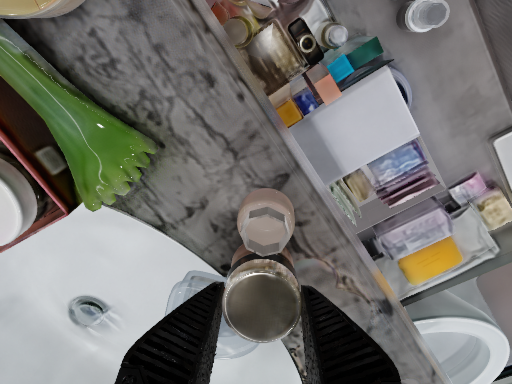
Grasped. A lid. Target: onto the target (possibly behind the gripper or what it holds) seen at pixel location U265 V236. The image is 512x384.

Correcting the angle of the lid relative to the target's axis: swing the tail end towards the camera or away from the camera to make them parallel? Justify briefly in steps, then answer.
Leading end at [262, 293]
10 mm back along its center line: [261, 304]
If it were straight, that would be at [261, 309]
The difference has a component of 4.7 px towards the camera
At about 1.77 px/mm, that's 4.7 / 1.77 = 2.7 mm
Its tail end leans asin(2.7 / 10) = 16° that way, so its leading end points away from the camera
Final answer: Away

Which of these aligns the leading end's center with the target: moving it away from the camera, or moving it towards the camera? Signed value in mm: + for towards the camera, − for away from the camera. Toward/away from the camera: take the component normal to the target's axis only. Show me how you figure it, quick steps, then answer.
Leading end at [262, 293], target at [265, 236]
Gap along the axis ≈ 46.7 mm
Pushed straight on, it lands at [265, 238]
Its miss has a component of 2.3 px away from the camera
Scale that way ≈ 1.47 px/mm
Offset = 2.3 / 1.47 = 1.6 mm
Final answer: 1.6

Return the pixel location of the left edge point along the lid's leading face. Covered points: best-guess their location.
[225, 290]

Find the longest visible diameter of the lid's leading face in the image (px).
75 px

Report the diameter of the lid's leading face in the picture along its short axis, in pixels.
69 px

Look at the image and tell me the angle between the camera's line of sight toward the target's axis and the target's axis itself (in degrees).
32 degrees

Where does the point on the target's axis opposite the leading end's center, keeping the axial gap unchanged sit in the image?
[261, 290]

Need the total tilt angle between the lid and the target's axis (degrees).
15 degrees
